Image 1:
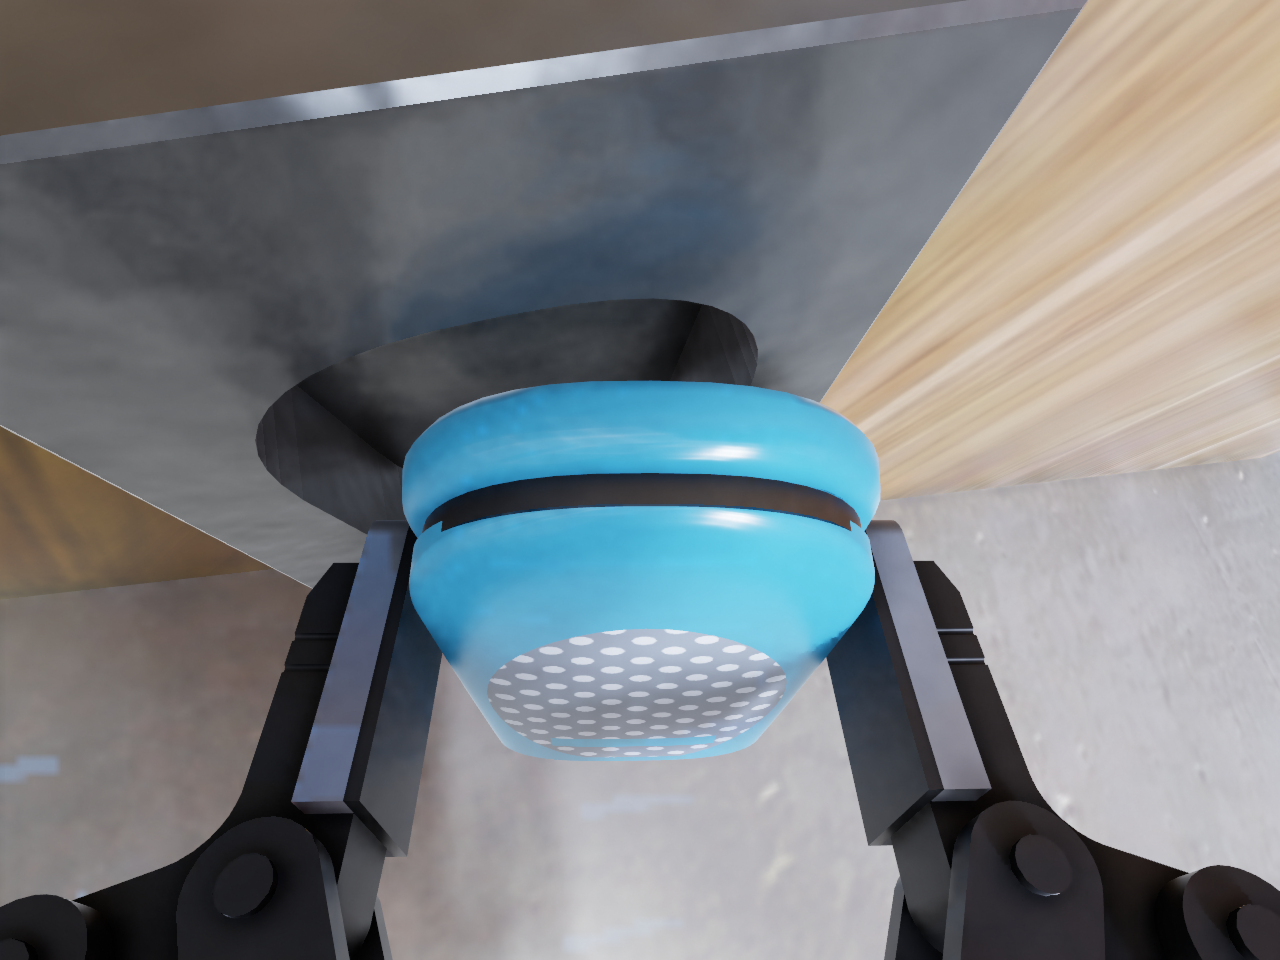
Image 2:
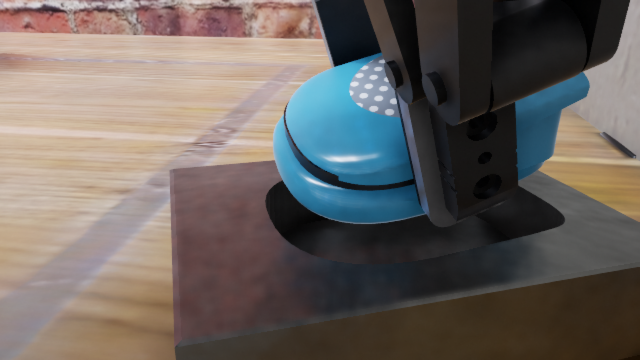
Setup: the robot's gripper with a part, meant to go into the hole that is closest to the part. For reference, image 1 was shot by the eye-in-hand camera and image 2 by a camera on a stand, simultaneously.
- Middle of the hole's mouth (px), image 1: x=535, y=466
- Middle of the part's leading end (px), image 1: x=635, y=519
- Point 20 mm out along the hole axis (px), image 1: x=567, y=602
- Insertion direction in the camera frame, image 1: [-0.26, -0.91, 0.32]
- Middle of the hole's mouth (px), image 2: x=404, y=201
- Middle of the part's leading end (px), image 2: x=402, y=152
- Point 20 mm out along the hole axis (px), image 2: x=410, y=131
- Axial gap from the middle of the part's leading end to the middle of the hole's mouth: 9.9 mm
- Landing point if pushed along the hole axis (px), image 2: x=400, y=184
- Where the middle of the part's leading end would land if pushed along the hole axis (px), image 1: x=618, y=458

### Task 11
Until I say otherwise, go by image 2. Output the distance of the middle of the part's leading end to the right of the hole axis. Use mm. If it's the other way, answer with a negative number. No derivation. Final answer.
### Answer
-1.6

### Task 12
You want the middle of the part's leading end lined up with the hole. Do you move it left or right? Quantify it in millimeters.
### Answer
Right, 1.6 mm

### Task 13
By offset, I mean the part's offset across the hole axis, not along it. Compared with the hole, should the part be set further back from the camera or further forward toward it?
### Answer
Further forward

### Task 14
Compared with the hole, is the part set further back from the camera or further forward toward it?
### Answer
Further back

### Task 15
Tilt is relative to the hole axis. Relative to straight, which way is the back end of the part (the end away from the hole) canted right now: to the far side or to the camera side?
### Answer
Camera side

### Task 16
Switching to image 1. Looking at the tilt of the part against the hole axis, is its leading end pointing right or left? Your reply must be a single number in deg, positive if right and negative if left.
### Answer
+14

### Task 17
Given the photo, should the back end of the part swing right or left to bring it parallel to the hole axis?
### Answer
Right
